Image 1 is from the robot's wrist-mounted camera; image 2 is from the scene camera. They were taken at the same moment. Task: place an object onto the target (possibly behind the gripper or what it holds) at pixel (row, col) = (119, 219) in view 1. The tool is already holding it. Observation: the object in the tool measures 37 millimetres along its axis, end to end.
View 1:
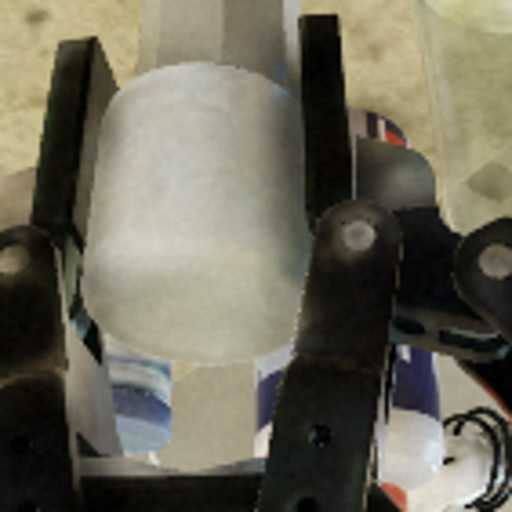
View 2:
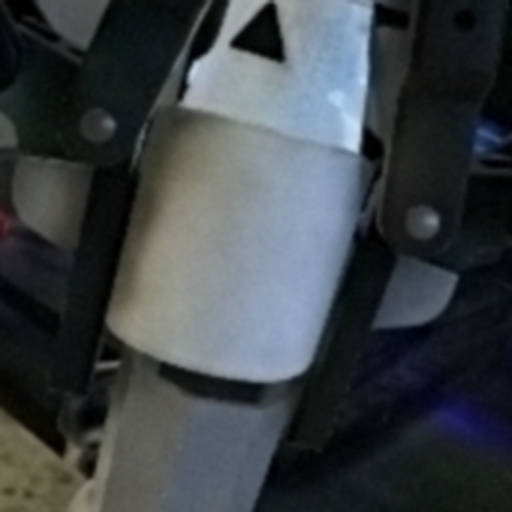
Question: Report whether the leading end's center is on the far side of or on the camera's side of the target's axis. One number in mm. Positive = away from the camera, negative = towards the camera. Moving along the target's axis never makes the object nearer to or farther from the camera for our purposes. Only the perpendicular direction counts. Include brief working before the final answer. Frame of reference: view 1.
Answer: View 1: leading end at [206, 131], target at [219, 119]
View 2: leading end at [204, 341], target at [211, 360]
Let g be the gap along the axis, d the offset away from view 1's camera, and s the offset to the right in view 1
s ≈ -2.1 mm
In view 1 it looks 2.2 mm out along the axis: 0.79 g + 0.61 d = 2.2
In view 2 it looks 2.7 mm out along the axis: 0.9 g - 0.44 d - 0.03 s = 2.7
Solving: g = 2.9 mm, d = -0.1 mm
Answer: -0.1
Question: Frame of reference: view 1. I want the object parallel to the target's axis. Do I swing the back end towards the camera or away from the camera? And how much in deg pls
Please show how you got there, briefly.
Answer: If it were straight, the object would be seen about 53° from end-on
It's seen about 47° from end-on
Its back end leans 53 - 47 = 6° towards the camera, so its leading end points away from the camera
Answer: Away, 6°
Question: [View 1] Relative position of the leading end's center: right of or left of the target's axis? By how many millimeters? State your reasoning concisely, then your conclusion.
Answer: Leading end at [206, 131], target at [219, 119]
Gap along the axis ≈ 2.8 mm
Pushed straight on, it lands at [207, 118]
Its miss has a component of 12.3 px left
Scale that way ≈ 5.84 px/mm
Offset = 12.3 / 5.84 = 2.1 mm
Answer: Left, 2.1 mm
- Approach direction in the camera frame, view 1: [-0.01, -0.74, 0.67]
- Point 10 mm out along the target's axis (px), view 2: [228, 307]
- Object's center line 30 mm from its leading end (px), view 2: [252, 166]
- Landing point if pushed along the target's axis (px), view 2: [200, 356]
